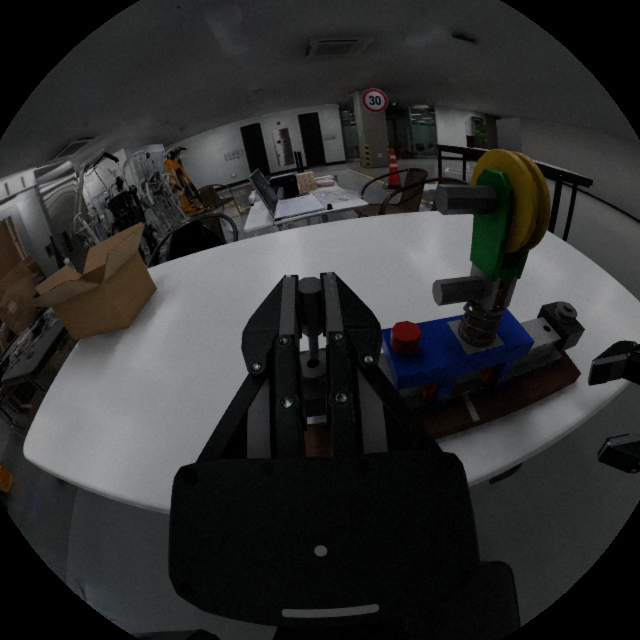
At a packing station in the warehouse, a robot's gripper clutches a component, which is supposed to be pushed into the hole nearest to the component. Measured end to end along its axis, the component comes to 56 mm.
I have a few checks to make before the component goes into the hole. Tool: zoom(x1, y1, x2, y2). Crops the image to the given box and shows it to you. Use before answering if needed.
zoom(260, 270, 360, 370)
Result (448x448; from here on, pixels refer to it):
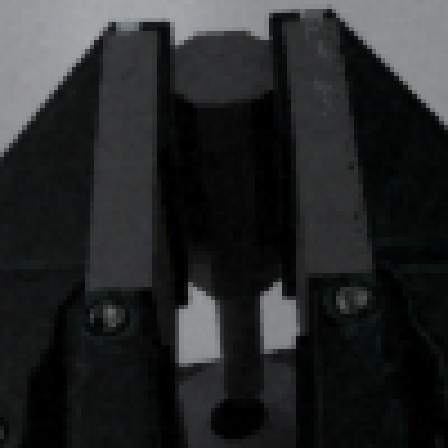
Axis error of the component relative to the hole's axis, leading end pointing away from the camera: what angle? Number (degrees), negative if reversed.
+4
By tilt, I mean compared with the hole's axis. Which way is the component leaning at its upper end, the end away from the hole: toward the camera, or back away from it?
Toward the camera
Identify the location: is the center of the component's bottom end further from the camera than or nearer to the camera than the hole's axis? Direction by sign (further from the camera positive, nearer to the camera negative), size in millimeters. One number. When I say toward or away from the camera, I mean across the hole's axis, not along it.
+1.5
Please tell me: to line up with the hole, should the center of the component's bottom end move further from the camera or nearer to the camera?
Nearer
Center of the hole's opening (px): (238, 417)
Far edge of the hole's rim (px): (233, 399)
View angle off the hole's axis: 42°
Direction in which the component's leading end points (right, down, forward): [0.03, 0.74, 0.68]
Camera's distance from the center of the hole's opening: 16.6 cm
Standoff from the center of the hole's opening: 4.1 mm
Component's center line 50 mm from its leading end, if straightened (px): (173, 99)
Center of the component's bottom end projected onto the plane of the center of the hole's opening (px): (249, 406)
